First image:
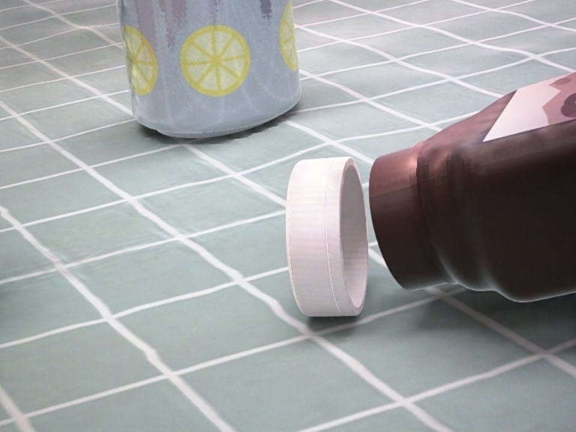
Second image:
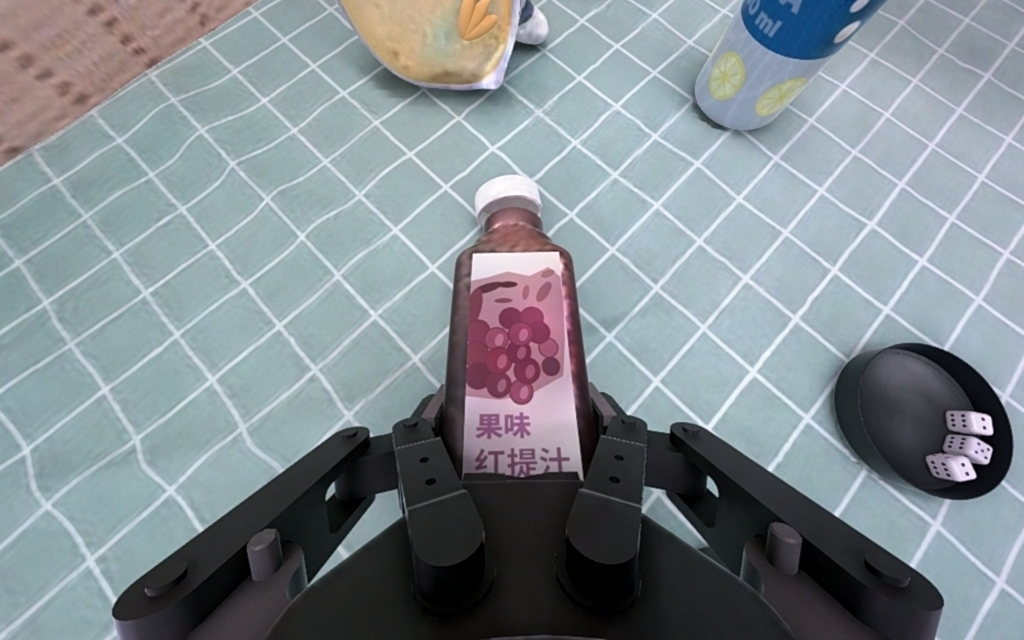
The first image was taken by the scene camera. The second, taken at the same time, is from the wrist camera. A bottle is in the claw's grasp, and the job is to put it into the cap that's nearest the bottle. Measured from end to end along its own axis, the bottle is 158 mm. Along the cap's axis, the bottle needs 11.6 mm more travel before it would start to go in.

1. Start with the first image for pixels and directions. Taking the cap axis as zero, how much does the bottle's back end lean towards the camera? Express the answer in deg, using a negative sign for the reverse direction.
12
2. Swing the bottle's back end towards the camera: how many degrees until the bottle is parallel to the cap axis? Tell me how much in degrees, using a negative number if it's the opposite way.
-12
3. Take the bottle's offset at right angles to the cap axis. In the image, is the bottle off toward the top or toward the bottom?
Top
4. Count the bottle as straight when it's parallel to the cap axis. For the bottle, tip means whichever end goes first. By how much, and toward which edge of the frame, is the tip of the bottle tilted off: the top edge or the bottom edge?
10° toward the bottom edge
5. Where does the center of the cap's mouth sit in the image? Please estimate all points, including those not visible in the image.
[354, 236]
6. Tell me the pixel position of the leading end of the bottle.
[398, 222]
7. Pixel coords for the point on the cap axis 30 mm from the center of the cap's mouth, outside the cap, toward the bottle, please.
[471, 231]
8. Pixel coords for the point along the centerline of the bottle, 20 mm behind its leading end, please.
[471, 205]
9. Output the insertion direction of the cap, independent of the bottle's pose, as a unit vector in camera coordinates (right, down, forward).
[-0.97, 0.04, 0.22]
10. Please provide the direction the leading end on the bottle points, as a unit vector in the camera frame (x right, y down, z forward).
[-0.88, 0.22, 0.42]
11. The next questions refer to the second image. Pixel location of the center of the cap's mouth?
[509, 215]
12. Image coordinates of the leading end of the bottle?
[513, 229]
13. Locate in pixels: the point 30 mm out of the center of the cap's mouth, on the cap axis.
[517, 260]
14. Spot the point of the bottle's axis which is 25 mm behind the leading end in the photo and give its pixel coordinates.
[514, 263]
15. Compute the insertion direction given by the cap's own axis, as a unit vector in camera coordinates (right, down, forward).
[-0.16, -0.96, 0.23]
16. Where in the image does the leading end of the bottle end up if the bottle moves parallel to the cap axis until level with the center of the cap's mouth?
[510, 213]
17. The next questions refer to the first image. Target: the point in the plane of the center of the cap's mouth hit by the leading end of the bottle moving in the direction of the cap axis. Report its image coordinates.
[353, 224]
